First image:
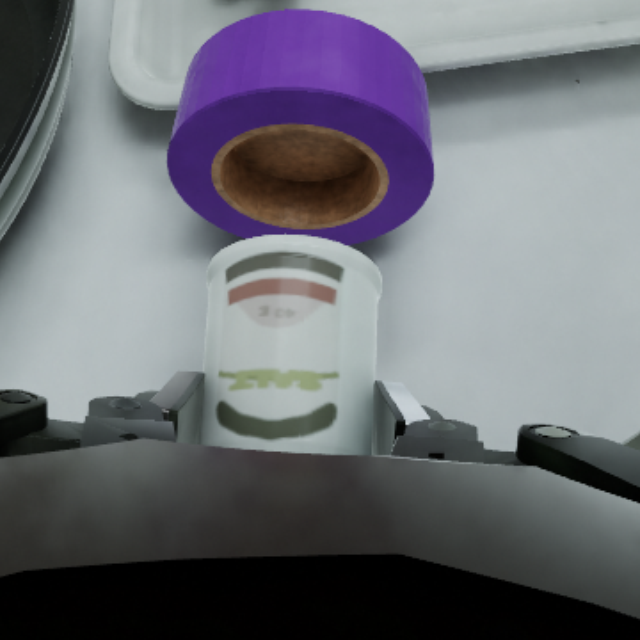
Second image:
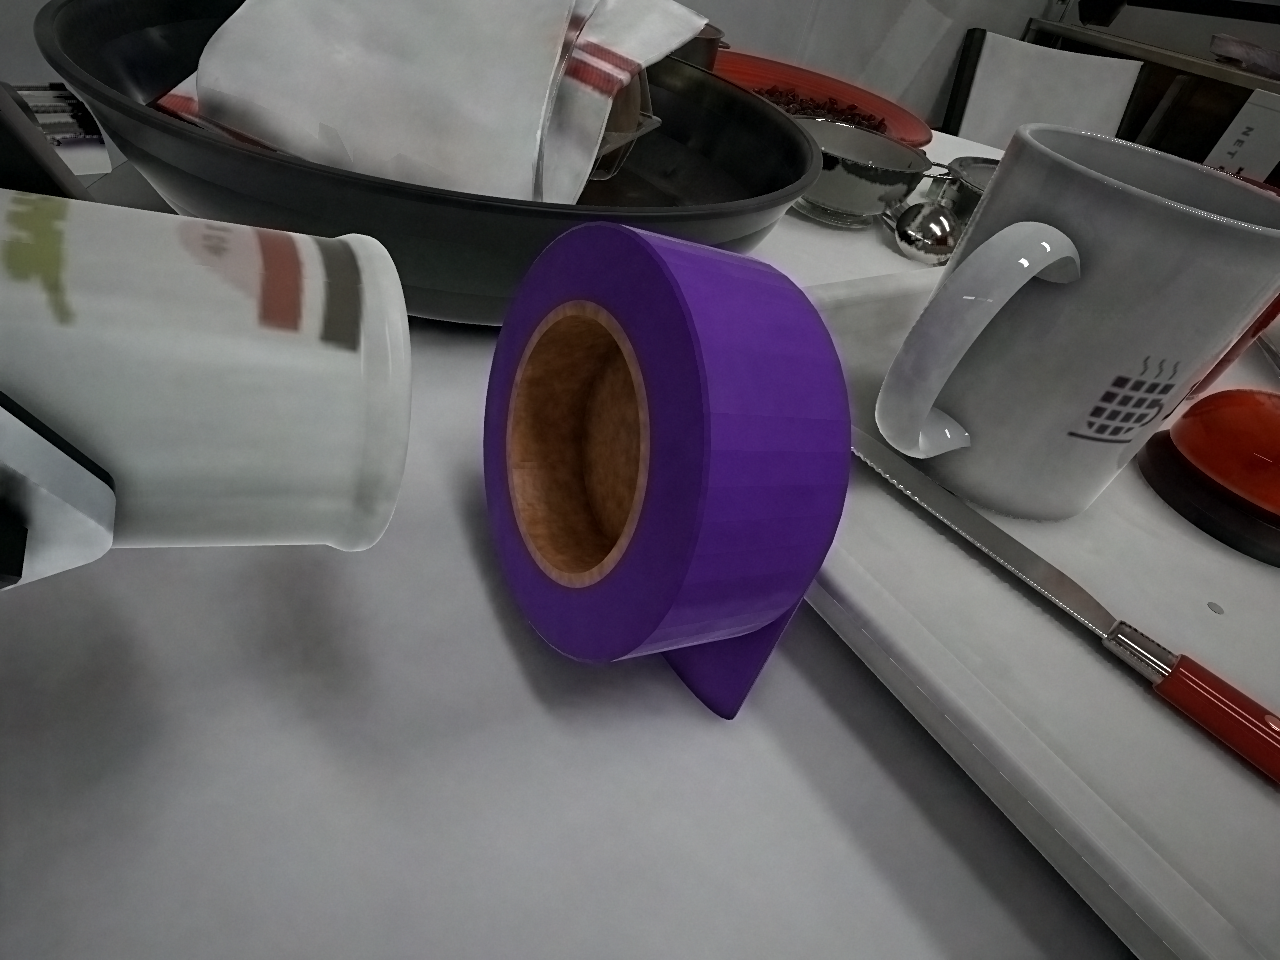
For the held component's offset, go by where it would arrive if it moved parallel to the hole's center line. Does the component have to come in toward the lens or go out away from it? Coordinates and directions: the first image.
out

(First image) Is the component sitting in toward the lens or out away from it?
in

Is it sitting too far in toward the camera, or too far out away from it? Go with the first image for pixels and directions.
Too far in toward the camera
